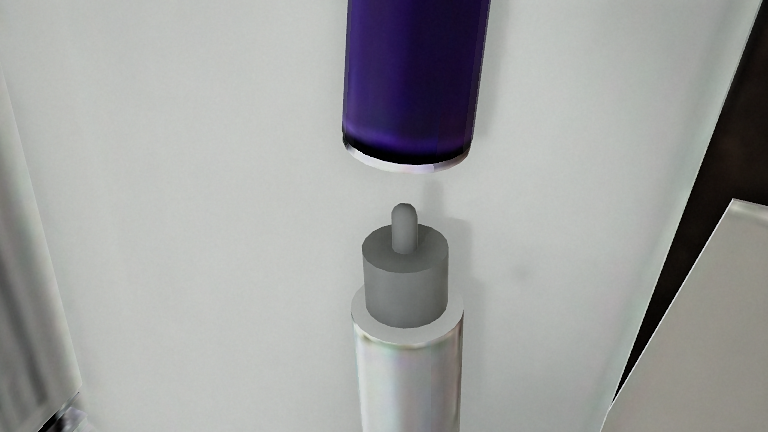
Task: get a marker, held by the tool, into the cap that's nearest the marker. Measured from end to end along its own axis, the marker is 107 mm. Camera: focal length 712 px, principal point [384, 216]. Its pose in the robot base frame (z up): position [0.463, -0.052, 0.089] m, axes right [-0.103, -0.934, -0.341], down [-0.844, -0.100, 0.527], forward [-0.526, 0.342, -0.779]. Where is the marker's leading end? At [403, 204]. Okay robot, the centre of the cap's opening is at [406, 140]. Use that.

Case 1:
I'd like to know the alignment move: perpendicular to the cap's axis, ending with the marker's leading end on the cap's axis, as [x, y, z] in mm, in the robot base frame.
[0.1, 0.8, -1.6]
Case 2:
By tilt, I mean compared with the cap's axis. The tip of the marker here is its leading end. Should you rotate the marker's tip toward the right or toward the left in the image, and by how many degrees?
Toward the right, 6°
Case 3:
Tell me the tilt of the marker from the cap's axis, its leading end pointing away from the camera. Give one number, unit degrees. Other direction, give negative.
2
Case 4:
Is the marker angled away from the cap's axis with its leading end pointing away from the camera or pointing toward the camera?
away
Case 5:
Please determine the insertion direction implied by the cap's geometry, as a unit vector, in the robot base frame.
[0.98, -0.17, 0.00]
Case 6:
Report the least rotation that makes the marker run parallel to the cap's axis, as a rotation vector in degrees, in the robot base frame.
[0, 0, -6]
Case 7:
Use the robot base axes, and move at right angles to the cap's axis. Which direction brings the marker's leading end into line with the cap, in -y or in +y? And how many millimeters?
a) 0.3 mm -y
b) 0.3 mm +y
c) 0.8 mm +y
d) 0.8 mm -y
c
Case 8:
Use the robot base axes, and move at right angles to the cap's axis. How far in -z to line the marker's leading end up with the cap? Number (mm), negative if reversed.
1.6
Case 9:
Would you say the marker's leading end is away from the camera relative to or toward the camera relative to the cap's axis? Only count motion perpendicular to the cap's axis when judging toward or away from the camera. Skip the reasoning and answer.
toward
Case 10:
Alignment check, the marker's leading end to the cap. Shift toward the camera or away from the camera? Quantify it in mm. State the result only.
1.8 mm away
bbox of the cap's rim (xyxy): [353, 115, 459, 168]
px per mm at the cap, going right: 10.0
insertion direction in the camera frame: [0.06, -0.81, -0.58]
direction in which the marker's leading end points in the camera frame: [-0.04, -0.84, -0.54]
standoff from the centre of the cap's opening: 6.6 mm
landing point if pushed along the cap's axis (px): [409, 149]
